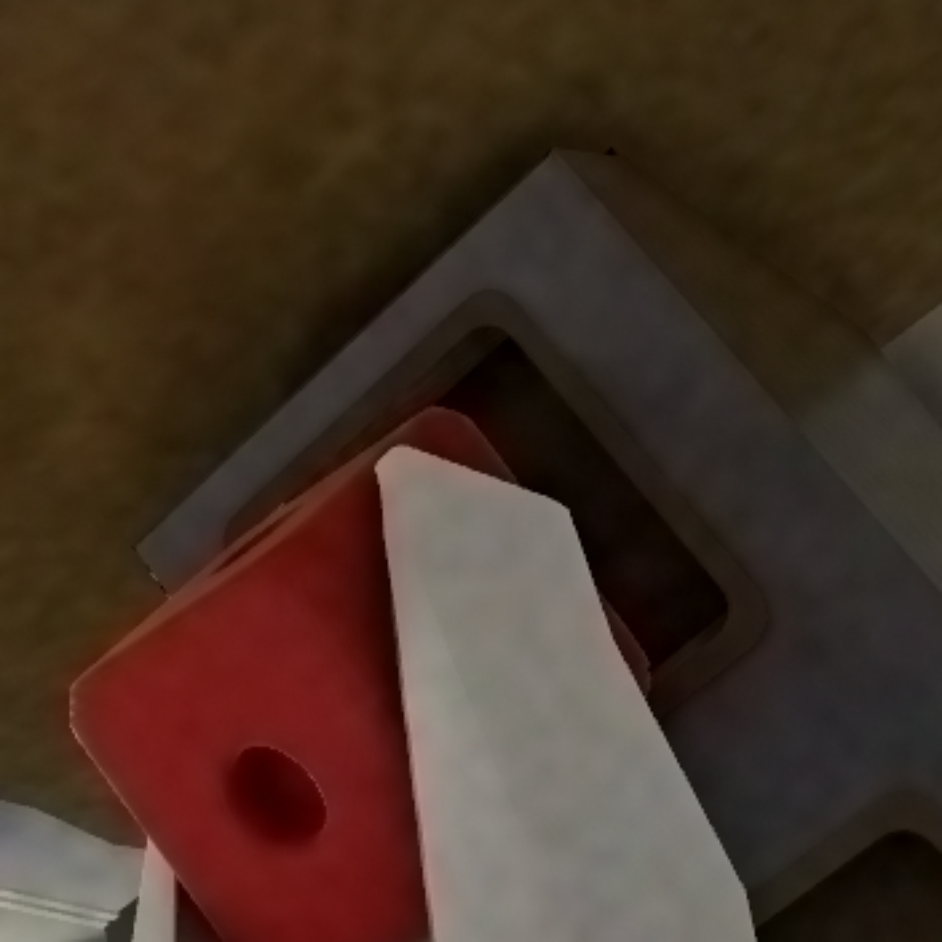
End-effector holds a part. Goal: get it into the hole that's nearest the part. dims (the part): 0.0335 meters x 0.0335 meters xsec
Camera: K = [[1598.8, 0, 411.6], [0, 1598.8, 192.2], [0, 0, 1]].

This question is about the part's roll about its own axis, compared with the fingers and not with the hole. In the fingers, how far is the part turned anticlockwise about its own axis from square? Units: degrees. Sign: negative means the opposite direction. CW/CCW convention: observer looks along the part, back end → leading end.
-9.3

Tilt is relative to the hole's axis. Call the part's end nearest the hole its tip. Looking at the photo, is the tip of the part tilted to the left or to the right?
To the right.

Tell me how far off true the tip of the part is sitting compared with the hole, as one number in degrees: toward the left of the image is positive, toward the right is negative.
-5.2°

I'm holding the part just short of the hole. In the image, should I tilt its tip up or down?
Down

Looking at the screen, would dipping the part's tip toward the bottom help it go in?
Yes

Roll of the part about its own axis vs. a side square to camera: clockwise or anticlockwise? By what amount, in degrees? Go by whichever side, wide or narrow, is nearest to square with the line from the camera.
Clockwise, 14.7°

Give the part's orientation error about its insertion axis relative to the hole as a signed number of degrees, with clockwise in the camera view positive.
7.6°
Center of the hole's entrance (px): (477, 575)
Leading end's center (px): (444, 598)
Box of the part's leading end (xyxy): [245, 388, 668, 789]
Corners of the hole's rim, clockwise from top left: (241, 541), (490, 311), (743, 614), (463, 839)
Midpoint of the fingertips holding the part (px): (356, 592)
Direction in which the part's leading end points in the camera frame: [0.44, -0.27, 0.86]
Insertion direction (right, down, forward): [0.37, 0.01, 0.93]
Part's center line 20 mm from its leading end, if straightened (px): (365, 649)
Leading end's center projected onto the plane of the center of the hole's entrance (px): (478, 577)
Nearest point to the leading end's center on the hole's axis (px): (443, 596)
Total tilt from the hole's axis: 17.5°
